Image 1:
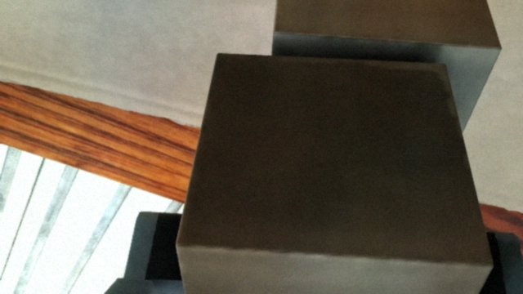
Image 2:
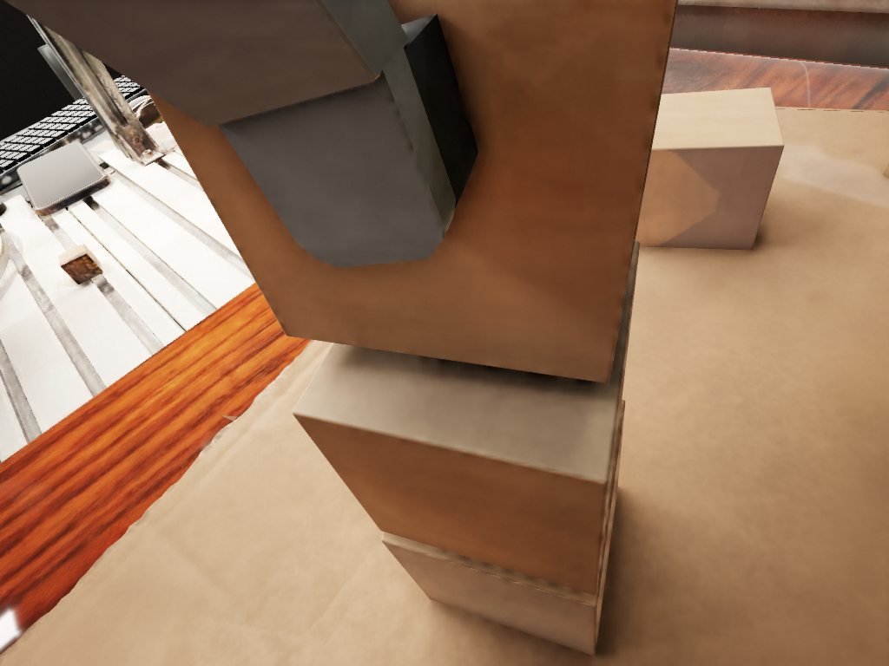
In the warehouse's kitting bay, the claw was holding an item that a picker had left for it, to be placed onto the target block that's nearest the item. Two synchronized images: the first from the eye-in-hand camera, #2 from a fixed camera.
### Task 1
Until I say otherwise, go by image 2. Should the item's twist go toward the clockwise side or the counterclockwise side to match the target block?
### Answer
clockwise

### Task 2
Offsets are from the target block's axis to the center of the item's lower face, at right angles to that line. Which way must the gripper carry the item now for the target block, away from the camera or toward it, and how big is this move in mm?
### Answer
Toward the camera, 13 mm.

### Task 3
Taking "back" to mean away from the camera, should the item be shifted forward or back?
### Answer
forward

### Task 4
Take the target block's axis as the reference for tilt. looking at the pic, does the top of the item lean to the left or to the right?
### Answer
right

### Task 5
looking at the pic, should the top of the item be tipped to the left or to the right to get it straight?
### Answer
left
